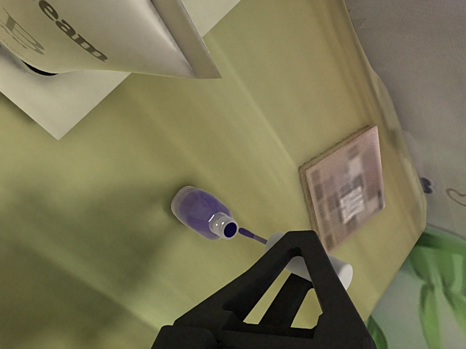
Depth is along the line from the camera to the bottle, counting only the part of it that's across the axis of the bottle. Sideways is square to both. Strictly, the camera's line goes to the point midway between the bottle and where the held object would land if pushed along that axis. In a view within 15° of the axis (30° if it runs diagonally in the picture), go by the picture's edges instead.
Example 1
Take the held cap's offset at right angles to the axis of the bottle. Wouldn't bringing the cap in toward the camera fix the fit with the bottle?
Yes
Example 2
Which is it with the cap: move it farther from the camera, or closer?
Move it closer to the camera, 6 mm.
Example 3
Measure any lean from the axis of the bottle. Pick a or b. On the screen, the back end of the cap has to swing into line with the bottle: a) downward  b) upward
a
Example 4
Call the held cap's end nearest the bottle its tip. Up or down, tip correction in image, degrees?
Up 4°
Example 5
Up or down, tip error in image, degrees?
Down 4°
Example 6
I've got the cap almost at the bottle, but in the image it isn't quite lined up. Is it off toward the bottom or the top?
top
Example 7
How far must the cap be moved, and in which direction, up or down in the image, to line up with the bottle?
3 mm down
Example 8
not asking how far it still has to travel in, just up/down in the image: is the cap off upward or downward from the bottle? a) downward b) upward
b
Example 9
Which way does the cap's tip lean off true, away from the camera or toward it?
Toward
